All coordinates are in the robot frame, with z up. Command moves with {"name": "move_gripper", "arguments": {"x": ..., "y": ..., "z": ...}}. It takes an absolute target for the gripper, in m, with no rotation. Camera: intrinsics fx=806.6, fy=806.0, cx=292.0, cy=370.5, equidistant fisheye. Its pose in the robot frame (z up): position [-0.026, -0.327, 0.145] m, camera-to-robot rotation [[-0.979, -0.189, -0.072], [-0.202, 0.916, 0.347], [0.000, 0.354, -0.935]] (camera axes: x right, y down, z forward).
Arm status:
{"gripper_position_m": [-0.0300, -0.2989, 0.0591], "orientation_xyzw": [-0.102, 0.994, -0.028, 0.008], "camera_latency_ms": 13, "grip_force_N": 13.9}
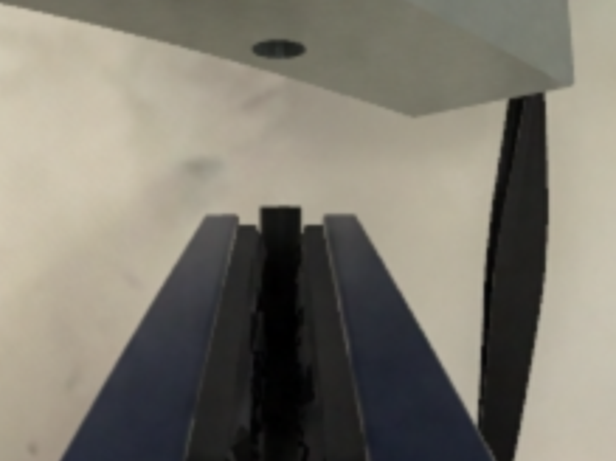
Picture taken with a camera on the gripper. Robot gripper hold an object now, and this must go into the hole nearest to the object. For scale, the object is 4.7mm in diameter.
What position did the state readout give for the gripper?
[-0.0300, -0.2989, 0.0591]
